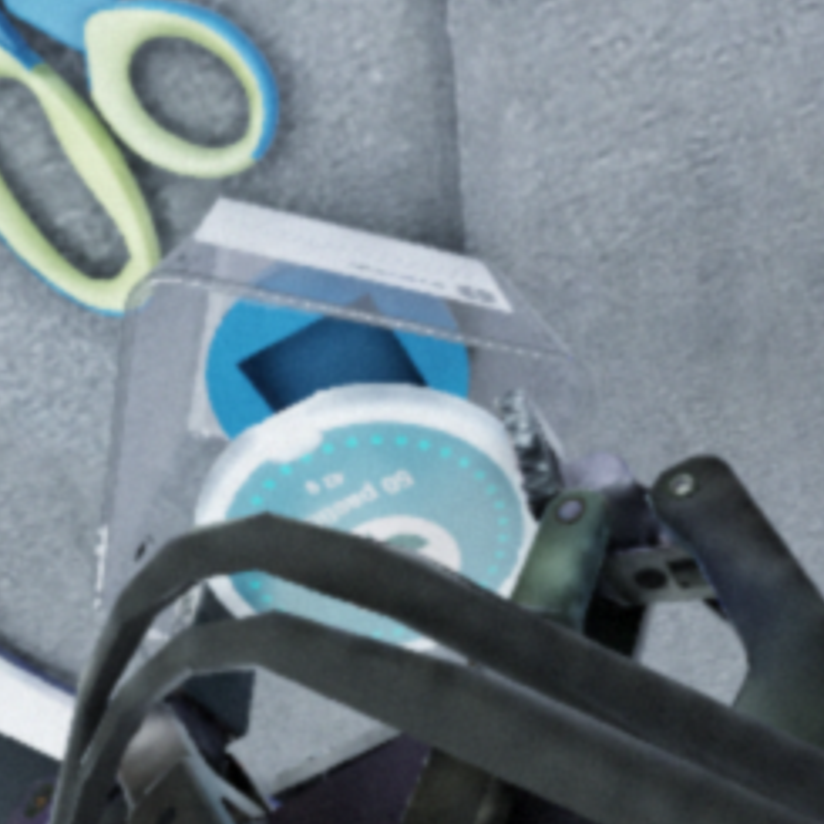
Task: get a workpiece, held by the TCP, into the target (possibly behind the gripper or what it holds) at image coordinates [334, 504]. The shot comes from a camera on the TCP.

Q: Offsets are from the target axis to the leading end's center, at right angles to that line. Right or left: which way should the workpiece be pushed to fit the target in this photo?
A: It should be pushed to the left.

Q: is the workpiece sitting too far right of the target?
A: yes

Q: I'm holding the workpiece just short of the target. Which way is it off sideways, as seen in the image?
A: Right.
